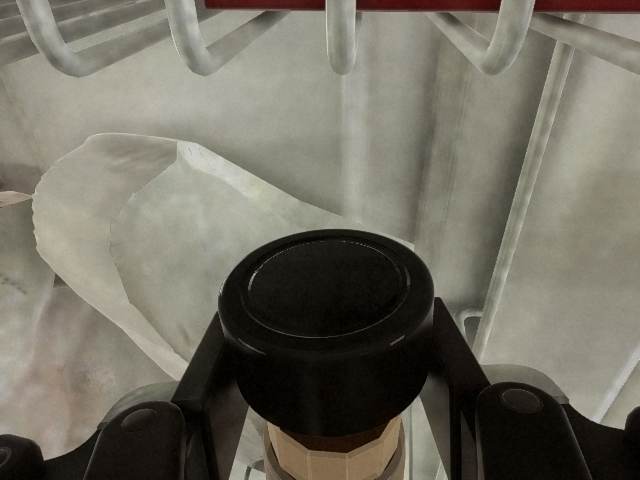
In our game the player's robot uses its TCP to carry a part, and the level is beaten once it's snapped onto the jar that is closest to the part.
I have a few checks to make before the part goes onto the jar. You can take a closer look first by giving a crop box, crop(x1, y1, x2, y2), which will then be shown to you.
crop(160, 150, 490, 480)
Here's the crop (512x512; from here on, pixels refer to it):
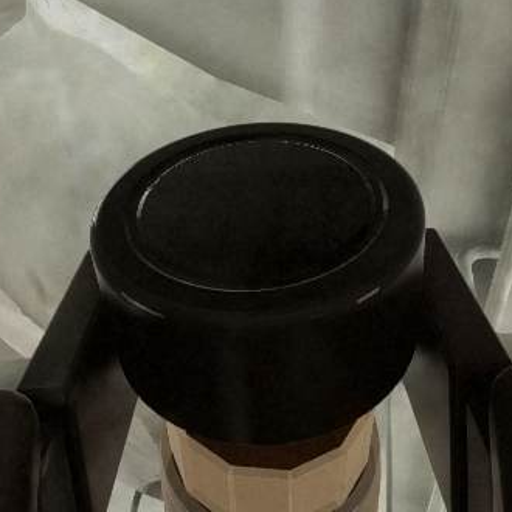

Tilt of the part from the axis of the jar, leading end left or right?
Right

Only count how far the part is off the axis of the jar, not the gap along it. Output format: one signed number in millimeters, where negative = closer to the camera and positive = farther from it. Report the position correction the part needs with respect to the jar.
7.2

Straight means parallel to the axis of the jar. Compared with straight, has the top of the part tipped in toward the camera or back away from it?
It has tipped 3 degrees back away from the camera.

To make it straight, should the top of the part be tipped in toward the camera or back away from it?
It should be tipped 3 degrees in toward the camera.

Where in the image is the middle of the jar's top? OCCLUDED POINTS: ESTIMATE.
(269, 374)

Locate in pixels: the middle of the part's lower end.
(265, 310)

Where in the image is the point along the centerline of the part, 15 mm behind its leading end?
(257, 230)

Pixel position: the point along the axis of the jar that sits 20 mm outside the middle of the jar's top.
(269, 295)

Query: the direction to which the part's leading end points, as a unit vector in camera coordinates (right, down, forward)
[0.08, 0.86, 0.50]

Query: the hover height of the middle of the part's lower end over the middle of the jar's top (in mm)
24.6 mm

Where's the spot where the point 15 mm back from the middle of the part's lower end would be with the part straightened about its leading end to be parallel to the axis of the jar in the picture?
(265, 234)

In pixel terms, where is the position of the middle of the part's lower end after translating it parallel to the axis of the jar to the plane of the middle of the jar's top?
(265, 410)

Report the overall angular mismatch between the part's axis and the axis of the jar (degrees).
5 degrees
